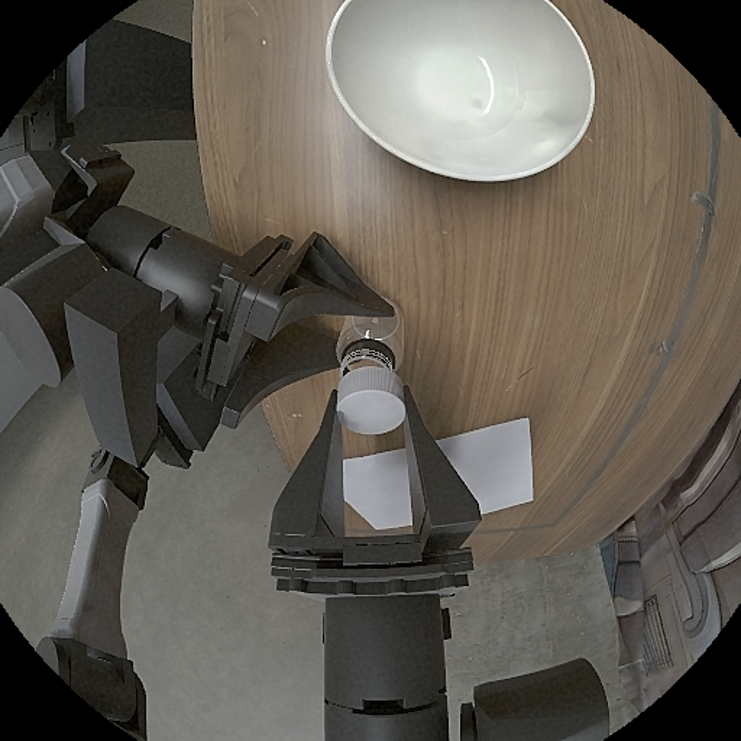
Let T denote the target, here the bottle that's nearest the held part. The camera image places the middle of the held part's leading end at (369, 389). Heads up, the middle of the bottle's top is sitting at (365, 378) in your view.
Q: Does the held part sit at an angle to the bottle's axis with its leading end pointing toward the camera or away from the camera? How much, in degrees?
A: 5 degrees toward

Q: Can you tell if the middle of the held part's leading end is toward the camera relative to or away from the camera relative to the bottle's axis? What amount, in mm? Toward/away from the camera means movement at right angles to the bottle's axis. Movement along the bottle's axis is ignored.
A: 7 mm toward

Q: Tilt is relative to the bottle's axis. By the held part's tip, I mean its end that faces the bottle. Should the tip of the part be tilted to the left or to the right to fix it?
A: The tip should be tilted to the right.
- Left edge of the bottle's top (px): (339, 373)
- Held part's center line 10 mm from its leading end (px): (369, 402)
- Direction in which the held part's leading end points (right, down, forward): [-0.01, -0.68, 0.74]
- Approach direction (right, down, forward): [0.10, -0.60, 0.79]
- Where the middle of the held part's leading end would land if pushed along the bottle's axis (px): (372, 370)
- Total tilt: 8 degrees
